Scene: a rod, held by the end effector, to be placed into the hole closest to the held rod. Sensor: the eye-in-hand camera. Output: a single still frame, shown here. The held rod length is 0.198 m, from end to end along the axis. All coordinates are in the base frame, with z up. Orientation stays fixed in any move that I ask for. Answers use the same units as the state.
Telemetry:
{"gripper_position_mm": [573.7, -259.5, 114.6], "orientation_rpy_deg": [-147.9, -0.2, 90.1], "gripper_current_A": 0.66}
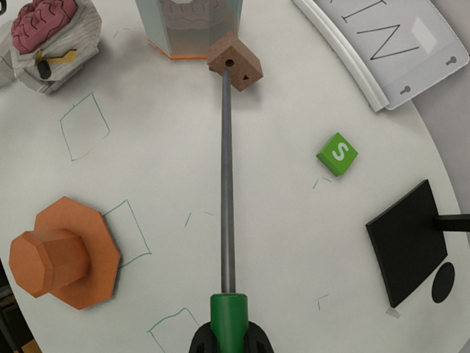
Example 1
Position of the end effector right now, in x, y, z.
[573.7, -259.5, 114.6]
